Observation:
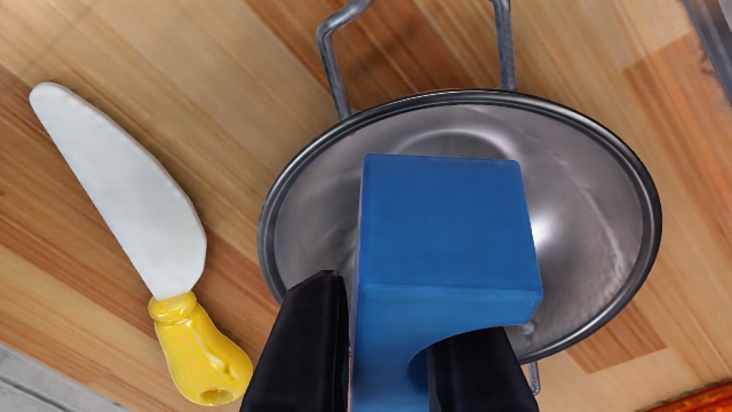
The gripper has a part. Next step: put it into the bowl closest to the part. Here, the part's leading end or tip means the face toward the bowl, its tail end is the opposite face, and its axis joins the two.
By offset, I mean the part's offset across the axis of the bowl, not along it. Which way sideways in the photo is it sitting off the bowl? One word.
left
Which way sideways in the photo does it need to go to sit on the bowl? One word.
right
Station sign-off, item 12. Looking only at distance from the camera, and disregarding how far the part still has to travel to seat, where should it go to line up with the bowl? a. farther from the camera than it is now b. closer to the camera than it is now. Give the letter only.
a
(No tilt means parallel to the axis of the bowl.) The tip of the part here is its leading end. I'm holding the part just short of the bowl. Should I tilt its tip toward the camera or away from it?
Away from the camera.
